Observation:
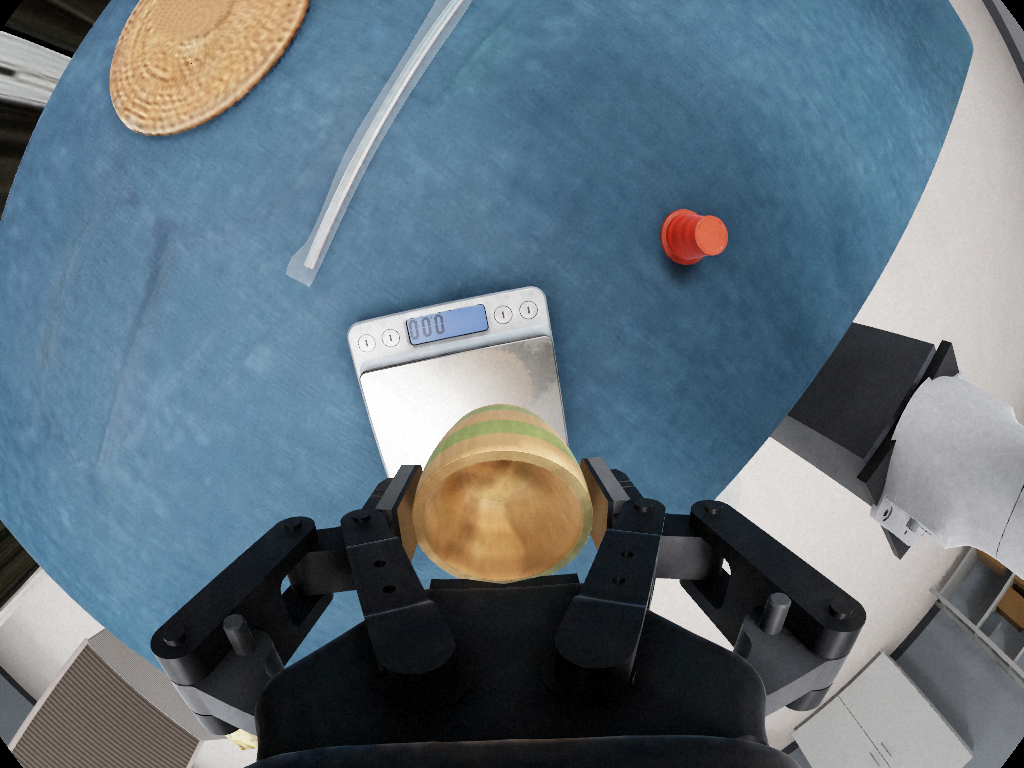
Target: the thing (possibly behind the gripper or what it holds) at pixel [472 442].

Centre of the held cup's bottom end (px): x=501, y=455
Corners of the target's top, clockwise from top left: x=356, y=373, x=552, y=333, x=576, y=500, x=406, y=532
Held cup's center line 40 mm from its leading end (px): x=503, y=517
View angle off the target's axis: 24°
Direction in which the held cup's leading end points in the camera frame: [-0.04, -0.37, 0.93]
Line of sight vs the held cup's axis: 31°
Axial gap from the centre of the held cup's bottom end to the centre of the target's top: 45.8 mm
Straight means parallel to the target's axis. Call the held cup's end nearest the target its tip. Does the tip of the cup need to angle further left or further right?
Further left
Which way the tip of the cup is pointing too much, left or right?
It points too much to the right.
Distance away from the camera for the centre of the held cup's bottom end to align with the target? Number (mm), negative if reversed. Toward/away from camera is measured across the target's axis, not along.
13.5
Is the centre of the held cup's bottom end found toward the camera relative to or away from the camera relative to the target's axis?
Toward
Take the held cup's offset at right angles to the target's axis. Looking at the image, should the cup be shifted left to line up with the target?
Yes
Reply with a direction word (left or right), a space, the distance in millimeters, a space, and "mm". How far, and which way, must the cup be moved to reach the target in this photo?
left 12.4 mm
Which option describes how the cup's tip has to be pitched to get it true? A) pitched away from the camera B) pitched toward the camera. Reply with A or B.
A
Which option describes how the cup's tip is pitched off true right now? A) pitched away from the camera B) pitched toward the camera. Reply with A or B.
B
